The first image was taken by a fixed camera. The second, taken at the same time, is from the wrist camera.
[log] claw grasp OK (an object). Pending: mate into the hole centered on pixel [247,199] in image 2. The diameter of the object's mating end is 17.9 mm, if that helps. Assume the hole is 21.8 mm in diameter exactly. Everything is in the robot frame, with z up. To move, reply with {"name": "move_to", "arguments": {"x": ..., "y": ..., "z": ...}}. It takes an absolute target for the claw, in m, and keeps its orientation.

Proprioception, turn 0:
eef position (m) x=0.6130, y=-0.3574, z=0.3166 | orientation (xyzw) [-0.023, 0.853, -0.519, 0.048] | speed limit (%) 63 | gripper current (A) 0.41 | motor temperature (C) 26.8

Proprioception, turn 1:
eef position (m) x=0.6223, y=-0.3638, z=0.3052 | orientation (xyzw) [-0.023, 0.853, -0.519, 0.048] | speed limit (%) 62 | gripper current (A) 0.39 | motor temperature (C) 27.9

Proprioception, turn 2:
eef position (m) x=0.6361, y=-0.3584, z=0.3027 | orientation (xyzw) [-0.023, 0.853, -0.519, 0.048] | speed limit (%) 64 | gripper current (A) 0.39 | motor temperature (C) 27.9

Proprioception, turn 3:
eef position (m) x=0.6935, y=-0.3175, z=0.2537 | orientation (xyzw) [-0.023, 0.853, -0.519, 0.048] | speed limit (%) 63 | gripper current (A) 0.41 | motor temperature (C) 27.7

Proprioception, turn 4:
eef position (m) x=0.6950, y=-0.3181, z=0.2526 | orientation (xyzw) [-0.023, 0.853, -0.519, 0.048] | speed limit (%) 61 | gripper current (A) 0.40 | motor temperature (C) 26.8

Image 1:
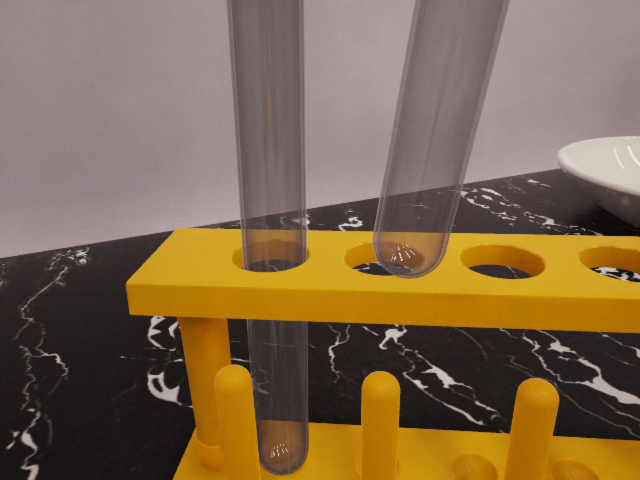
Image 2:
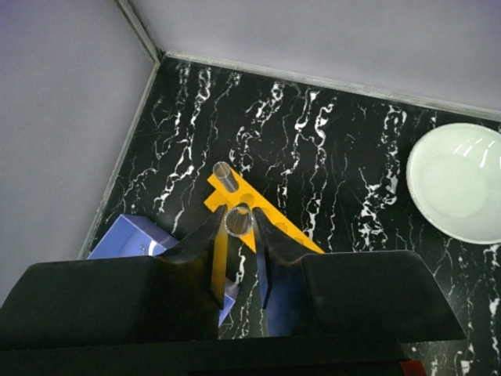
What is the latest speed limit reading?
61%
